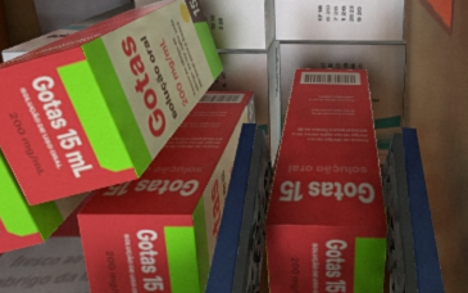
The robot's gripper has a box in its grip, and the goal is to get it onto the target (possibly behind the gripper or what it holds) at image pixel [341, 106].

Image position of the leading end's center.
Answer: [330, 104]

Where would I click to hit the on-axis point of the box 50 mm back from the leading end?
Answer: [328, 180]

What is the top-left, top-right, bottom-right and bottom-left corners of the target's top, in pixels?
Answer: [277, 42], [407, 43], [401, 165], [281, 163]

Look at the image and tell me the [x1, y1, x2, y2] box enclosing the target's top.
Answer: [277, 42, 407, 165]

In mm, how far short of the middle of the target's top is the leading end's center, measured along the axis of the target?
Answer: 5 mm

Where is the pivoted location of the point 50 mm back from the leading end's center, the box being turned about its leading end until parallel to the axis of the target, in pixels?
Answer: [329, 163]

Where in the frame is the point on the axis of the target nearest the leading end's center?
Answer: [341, 110]

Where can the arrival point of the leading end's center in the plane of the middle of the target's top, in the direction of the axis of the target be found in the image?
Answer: [330, 100]

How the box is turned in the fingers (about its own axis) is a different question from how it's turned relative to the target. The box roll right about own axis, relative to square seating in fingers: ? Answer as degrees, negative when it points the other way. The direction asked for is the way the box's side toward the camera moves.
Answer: -1

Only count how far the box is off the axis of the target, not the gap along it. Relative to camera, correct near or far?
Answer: Far

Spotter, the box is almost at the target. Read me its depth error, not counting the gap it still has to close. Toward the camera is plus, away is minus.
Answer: +3 mm

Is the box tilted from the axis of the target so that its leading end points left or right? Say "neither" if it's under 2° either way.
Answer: neither

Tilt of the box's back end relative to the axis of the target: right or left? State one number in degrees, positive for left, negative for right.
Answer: 0

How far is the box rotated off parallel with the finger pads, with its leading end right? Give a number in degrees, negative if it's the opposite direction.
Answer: 0

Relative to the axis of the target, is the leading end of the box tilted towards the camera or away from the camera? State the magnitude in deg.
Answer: Towards, 9°
